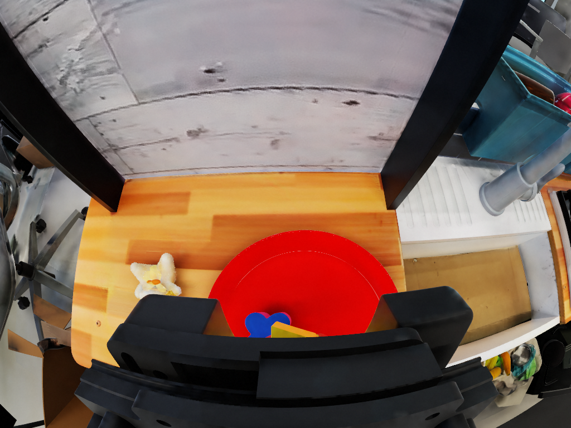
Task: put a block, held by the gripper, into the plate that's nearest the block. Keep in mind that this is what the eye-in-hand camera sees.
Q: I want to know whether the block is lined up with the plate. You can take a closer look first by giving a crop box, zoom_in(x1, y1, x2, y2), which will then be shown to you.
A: zoom_in(110, 88, 450, 428)
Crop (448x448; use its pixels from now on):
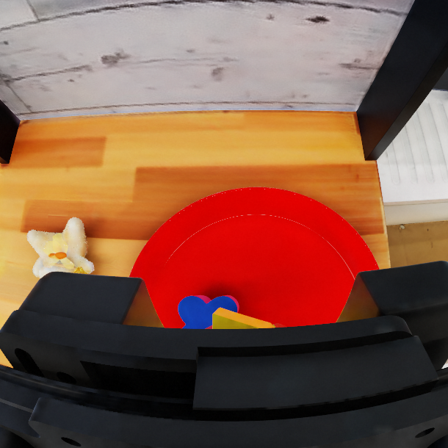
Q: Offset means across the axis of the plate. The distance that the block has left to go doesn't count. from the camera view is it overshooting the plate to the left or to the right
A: to the left
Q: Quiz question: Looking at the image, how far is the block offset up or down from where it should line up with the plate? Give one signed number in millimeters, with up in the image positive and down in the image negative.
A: -13.6 mm
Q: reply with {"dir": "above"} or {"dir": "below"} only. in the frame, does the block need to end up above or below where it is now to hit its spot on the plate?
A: {"dir": "above"}
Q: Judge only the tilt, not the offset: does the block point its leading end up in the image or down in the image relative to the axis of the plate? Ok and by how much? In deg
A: Can't tell exactly from this view: somewhere between 5° up and 26° down. I'd look again from closer, or from another side.
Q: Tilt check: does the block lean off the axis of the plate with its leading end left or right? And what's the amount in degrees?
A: Can't tell exactly from this view: probably between 15° left and 16° right. A closer look or another angle would help.
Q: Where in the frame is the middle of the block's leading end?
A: [245, 350]
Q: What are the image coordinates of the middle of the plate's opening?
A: [258, 318]
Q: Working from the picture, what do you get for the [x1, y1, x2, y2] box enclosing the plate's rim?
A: [125, 189, 384, 440]
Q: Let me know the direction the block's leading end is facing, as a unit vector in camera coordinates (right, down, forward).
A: [0.03, 0.36, 0.93]
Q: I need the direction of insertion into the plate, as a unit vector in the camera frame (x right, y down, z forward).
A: [0.01, 0.37, 0.93]
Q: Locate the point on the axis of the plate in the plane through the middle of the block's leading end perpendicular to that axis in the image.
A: [263, 325]
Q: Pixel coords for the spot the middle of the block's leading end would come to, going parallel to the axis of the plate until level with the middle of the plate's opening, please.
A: [243, 339]
